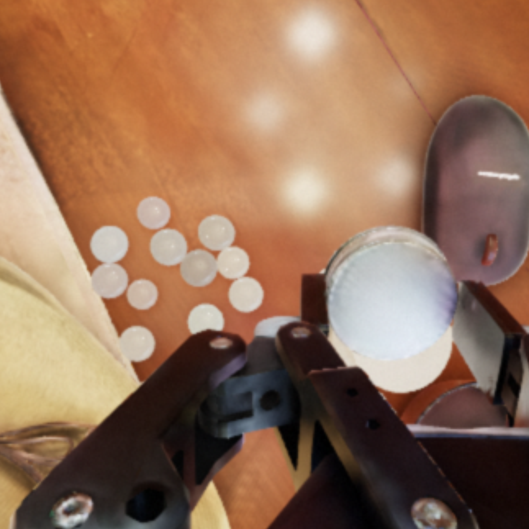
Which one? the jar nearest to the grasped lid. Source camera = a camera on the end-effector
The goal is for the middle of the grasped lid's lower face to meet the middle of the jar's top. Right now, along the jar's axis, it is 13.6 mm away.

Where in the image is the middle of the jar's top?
[402, 339]

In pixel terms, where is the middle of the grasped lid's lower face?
[385, 287]

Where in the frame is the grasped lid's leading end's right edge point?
[451, 288]

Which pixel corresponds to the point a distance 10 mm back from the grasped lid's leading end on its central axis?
[391, 301]

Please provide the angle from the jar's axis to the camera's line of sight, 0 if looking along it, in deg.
19

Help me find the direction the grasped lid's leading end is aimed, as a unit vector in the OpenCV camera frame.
[-0.02, -0.31, 0.95]

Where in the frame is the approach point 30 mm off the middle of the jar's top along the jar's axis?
[429, 360]

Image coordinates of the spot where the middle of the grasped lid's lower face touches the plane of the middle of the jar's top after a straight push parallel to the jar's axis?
[376, 283]

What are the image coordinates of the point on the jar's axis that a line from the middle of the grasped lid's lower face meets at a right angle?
[413, 348]

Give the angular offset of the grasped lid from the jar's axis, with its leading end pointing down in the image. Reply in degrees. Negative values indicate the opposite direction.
-19

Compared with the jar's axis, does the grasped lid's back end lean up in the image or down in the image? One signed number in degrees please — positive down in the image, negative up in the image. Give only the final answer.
19

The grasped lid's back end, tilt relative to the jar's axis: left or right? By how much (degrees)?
3 degrees left

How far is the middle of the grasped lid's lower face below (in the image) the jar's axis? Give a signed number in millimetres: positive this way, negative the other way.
-20.5

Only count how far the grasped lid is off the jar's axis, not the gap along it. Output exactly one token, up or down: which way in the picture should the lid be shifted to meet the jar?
down
